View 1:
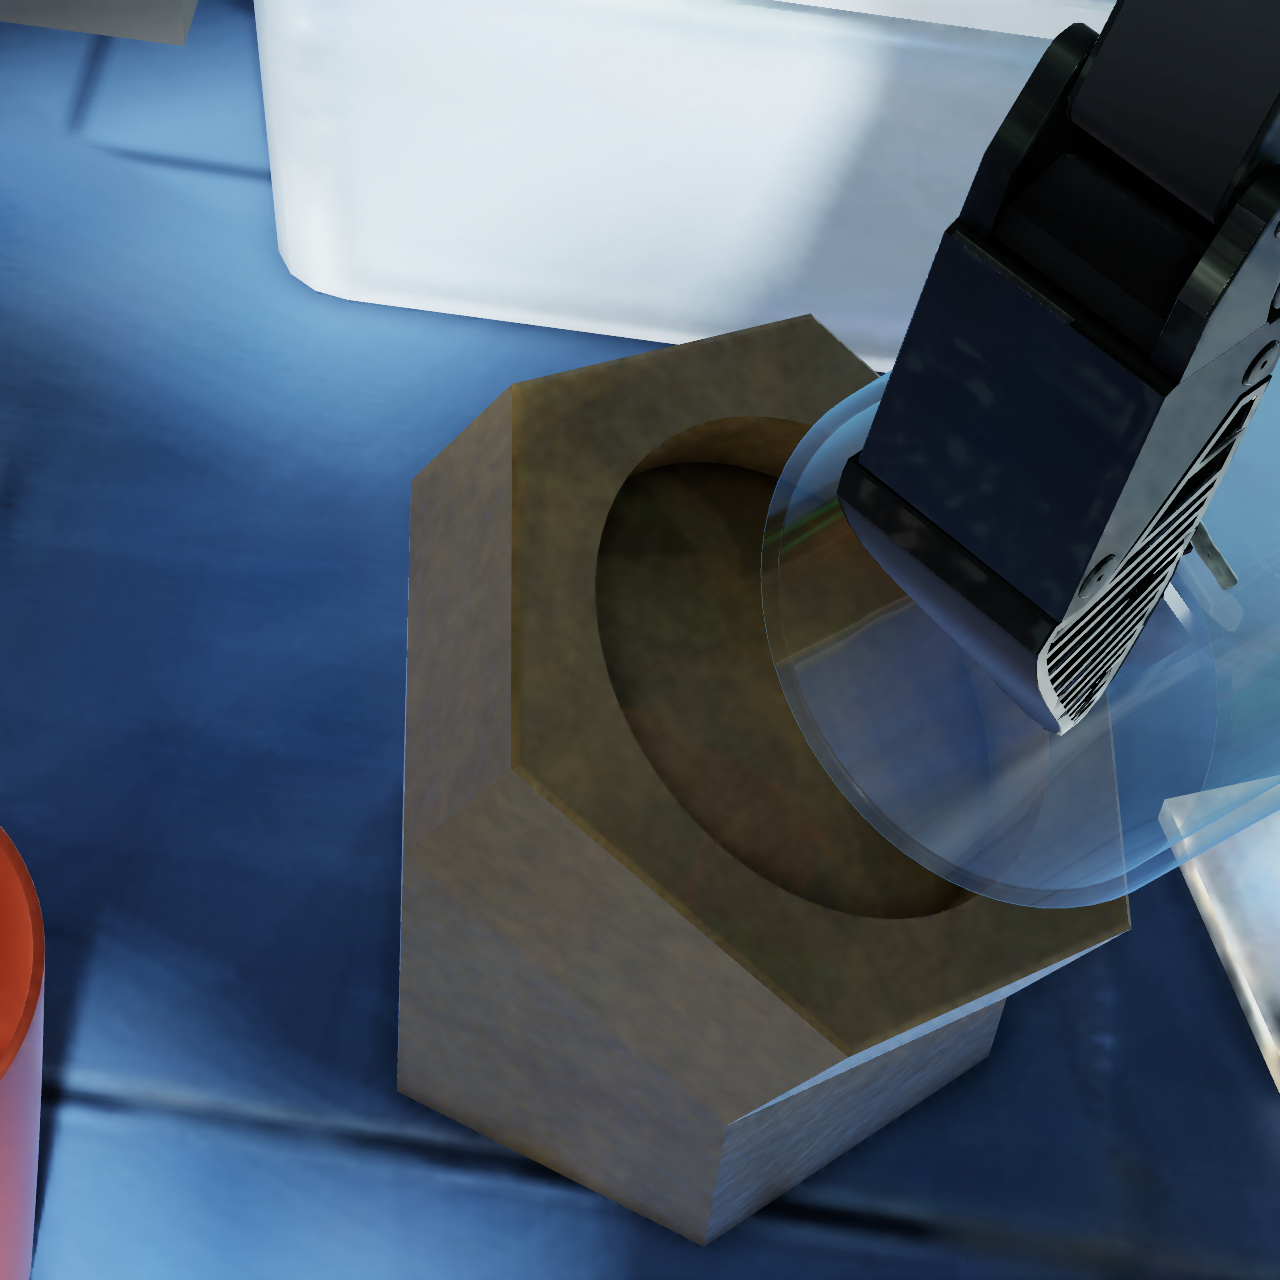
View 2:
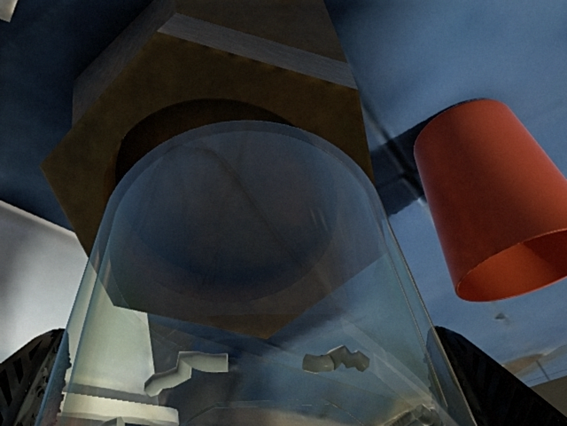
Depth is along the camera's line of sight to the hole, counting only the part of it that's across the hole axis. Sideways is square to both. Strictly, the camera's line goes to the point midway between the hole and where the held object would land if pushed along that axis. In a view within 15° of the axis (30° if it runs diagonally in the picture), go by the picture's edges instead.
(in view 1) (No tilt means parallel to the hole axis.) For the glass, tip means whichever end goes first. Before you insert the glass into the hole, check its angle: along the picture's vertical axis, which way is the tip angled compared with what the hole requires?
Up

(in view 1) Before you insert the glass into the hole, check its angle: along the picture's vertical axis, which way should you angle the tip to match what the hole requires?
Down

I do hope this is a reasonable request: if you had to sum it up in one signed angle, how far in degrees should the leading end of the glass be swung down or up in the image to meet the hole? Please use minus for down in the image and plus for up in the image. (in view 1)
-2°

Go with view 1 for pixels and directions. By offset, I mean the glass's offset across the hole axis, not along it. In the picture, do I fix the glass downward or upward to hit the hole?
Fix it upward in the picture.

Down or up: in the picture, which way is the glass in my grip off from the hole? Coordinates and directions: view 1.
down

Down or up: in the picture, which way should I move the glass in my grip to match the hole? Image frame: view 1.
up

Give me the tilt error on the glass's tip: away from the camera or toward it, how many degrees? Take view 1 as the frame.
Away from the camera, 6°

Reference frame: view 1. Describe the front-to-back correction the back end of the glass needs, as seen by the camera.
Leaning away from the camera

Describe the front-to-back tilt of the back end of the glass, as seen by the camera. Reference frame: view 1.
Leaning toward the camera

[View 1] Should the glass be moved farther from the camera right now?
Yes

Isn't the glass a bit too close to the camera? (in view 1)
Yes

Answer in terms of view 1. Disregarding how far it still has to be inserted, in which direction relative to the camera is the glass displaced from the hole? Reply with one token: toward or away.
toward
